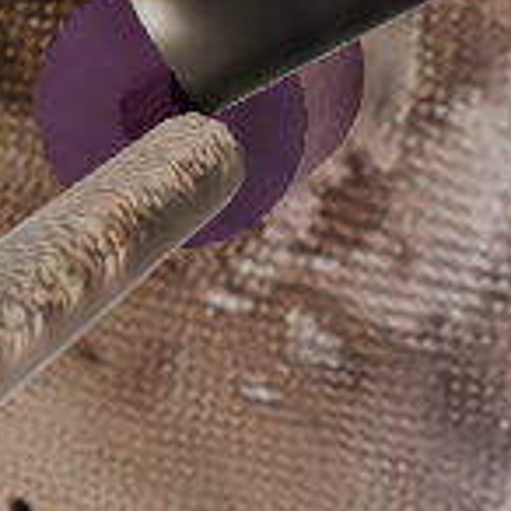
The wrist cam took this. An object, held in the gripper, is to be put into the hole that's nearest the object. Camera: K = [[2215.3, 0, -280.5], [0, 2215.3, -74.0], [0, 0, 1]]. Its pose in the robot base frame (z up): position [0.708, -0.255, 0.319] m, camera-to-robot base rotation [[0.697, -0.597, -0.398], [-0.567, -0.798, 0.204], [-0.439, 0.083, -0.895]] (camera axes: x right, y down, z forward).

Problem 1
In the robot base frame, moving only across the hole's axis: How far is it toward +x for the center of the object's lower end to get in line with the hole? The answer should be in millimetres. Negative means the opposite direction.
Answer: -7.9
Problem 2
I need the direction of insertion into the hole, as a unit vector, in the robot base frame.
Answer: [0.00, 0.00, -1.00]
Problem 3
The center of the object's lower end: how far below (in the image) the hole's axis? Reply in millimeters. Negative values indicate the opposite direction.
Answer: 0.5
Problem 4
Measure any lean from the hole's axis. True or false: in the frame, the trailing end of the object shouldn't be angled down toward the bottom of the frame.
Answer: True
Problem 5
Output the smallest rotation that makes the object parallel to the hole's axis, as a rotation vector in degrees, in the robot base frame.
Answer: [-1, 3, 0]
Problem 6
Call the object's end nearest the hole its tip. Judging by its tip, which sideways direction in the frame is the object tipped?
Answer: Right
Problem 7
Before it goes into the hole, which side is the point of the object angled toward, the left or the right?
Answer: It's angled toward the right.
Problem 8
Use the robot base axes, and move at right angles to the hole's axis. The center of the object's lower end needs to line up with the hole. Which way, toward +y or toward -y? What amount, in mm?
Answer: +y, 7.1 mm
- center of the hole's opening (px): (166, 113)
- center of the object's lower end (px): (199, 159)
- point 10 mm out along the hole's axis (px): (145, 126)
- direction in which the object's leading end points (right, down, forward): [0.47, -0.13, 0.87]
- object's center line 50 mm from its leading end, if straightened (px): (74, 249)
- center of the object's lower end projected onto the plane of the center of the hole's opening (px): (247, 124)
